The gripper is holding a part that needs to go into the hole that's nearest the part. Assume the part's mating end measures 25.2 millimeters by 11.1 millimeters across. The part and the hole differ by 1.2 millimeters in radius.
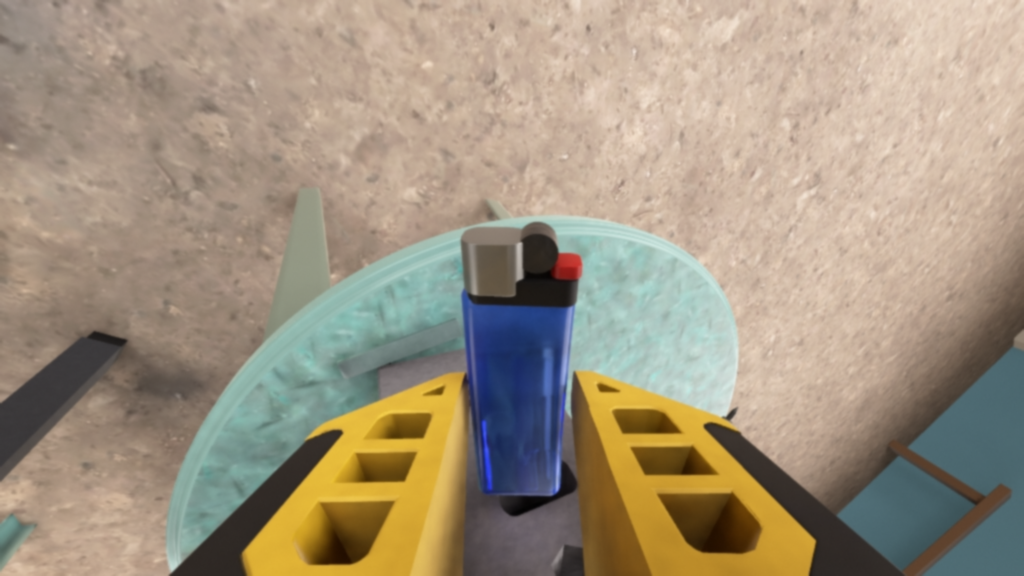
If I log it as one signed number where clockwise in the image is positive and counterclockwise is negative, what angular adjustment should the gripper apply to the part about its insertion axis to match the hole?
-25°
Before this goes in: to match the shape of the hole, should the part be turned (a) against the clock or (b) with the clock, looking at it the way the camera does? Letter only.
a
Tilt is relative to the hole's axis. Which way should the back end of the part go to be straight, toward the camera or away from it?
Away from the camera, by 2°.
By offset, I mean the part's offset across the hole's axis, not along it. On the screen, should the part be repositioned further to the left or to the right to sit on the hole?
It should be repositioned further to the right.
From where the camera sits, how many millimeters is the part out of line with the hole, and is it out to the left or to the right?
5.9 mm, to the left
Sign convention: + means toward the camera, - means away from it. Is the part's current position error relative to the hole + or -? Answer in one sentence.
The error is +.
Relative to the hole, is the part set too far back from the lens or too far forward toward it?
Too far forward toward the lens, 6.7 mm.
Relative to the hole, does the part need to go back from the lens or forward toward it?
Back from the lens, 6.7 mm.
